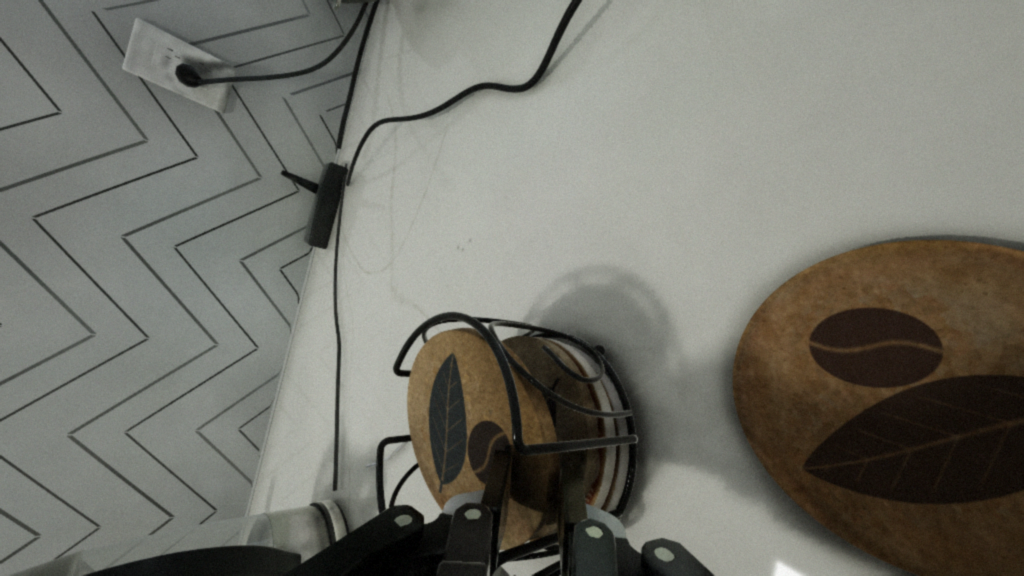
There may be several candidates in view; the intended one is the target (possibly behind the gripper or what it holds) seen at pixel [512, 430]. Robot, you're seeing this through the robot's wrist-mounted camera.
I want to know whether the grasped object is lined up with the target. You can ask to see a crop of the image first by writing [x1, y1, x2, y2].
[190, 126, 640, 576]
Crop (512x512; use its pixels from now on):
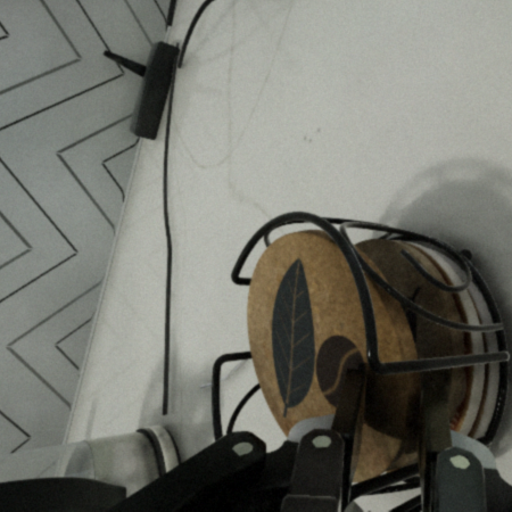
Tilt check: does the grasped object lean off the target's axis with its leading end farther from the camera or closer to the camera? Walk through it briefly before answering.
Leading end at (326, 346)
10 mm back along its center line: (308, 355)
If it were straight, that would be at (306, 347)
The difference has a component of 0.4 px closer to the camera
At about 1.42 px/mm, that's 0.4 / 1.42 = 0.3 mm
Its rear end leans asin(0.3 / 10) = 2° that way, so its leading end points farther from the camera
So: Farther
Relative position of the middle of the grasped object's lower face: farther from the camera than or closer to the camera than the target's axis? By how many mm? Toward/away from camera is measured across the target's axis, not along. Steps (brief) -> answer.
Leading end at (326, 346), target at (366, 346)
Gap along the axis ≈ 26.1 mm
Pushed straight on, it lands at (373, 344)
Its miss has a component of 6.3 px closer to the camera
Scale that way ≈ 1.46 px/mm
Offset = 6.3 / 1.46 = 4.3 mm
So: Closer, 4.3 mm
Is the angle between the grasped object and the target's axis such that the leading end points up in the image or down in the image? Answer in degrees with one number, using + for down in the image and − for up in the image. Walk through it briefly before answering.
Leading end at (326, 346)
10 mm back along its center line: (308, 355)
If it were straight, that would be at (306, 347)
The difference has a component of 7.5 px down in the image
At about 2.66 px/mm, that's 7.5 / 2.66 = 2.8 mm
Its rear end leans asin(2.8 / 10) = 16° that way, so its leading end points up in the image
So: -16
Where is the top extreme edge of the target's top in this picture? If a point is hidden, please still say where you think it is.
(362, 239)
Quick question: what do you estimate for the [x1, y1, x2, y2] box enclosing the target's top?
[306, 238, 452, 470]
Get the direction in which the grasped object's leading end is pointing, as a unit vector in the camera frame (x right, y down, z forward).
[0.69, -0.07, 0.72]
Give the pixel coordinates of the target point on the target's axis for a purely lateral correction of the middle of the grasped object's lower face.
(320, 348)
